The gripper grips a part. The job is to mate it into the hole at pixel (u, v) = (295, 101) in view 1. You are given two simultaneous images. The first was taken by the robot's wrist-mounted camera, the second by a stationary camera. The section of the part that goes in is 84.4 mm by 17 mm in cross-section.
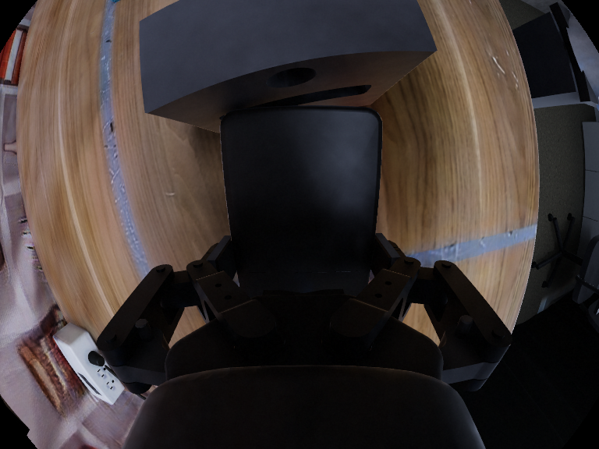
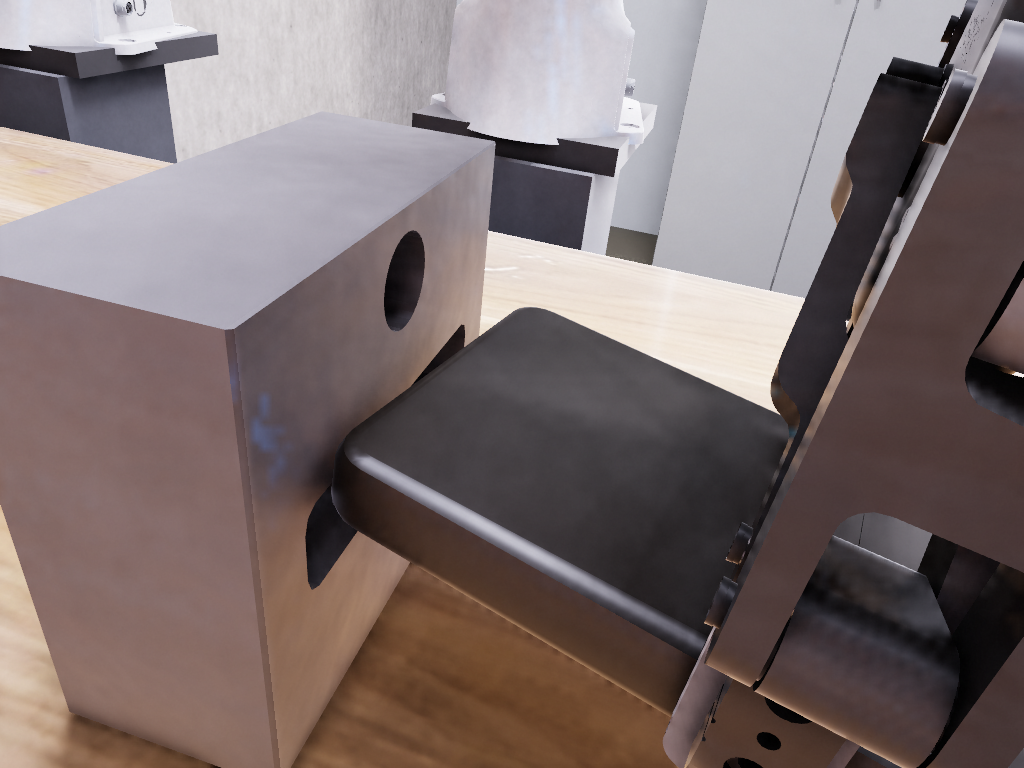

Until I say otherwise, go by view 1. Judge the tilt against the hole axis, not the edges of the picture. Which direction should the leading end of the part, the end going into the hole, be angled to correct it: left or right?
left
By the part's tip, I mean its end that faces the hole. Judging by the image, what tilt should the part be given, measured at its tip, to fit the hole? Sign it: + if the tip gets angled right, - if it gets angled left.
-12°
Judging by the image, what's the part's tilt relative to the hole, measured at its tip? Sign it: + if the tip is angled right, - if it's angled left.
12°
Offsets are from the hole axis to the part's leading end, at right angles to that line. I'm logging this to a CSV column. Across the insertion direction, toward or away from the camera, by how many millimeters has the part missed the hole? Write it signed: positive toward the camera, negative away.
14.8
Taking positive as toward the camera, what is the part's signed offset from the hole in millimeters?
+14.8 mm
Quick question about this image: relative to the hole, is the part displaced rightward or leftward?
It's displaced rightward.
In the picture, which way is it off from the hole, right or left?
right
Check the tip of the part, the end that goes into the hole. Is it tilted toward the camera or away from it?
Toward the camera
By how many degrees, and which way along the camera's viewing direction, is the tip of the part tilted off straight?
7° toward the camera
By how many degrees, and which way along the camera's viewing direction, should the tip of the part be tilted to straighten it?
7° away from the camera
